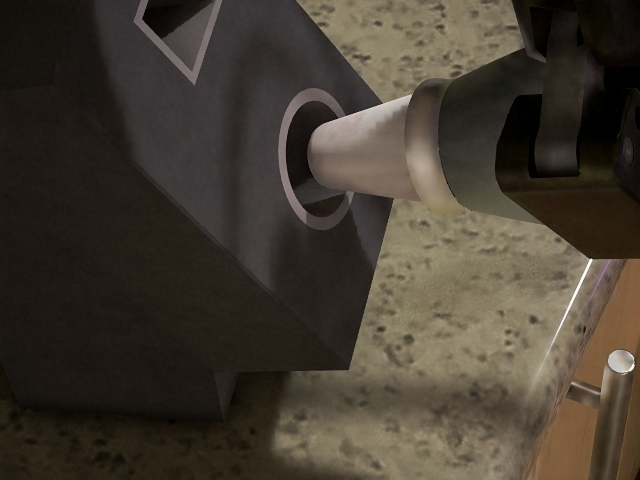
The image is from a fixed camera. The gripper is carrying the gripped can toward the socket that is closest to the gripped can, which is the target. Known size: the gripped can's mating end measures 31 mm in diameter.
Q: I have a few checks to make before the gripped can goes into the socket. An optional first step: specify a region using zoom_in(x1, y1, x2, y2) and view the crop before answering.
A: zoom_in(220, 0, 540, 320)
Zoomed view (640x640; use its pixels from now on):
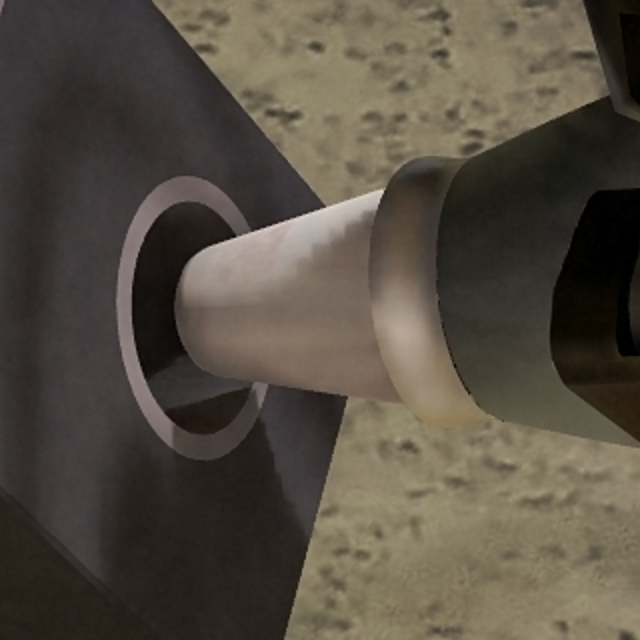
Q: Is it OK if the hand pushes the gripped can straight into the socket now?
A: Yes. It's lined up and straight, so guide it straight in.
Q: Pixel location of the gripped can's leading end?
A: x=198, y=313
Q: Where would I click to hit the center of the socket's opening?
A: x=197, y=318
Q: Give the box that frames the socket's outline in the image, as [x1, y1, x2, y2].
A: [131, 202, 260, 434]
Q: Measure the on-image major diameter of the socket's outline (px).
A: 234
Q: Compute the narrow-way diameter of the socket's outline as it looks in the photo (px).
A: 127
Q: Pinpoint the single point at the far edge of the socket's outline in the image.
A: x=259, y=312
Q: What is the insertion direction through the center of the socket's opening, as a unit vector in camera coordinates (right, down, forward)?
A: [-0.84, 0.05, 0.55]
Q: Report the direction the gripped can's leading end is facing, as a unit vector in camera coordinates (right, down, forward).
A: [-0.85, 0.05, 0.53]
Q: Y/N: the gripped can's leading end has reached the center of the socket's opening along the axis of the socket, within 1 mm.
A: yes
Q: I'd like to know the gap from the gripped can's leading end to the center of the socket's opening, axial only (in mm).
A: 0.3
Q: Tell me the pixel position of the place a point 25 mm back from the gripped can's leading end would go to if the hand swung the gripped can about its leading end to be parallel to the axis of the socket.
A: x=351, y=300
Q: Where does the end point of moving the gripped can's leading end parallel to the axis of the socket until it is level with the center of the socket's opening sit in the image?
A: x=196, y=313
